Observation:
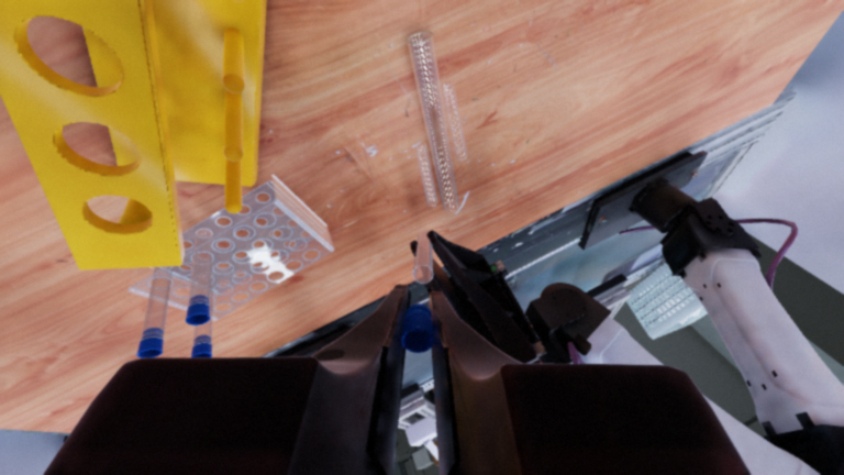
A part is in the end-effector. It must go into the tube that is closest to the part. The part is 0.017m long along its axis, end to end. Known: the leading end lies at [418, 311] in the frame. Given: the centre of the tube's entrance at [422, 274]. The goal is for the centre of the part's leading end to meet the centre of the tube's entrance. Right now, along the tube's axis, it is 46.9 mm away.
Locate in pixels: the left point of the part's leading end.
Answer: [405, 311]
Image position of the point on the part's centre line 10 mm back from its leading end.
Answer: [417, 328]
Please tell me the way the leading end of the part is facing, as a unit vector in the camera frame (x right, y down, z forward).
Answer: [0.02, -0.46, 0.89]
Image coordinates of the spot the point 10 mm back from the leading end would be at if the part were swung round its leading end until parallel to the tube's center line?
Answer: [417, 324]
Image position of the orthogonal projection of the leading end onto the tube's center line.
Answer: [420, 318]
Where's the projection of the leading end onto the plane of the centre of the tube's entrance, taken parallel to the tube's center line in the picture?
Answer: [421, 269]
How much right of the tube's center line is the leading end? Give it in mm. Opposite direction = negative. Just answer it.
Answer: -0.9
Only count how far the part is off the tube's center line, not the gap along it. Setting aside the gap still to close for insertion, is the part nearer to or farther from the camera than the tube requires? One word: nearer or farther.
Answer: nearer
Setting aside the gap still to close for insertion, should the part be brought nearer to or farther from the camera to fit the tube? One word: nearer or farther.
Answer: farther
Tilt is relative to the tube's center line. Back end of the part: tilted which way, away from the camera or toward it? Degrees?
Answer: Away from the camera, 10°
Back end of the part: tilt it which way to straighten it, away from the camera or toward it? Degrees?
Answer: Toward the camera, 10°
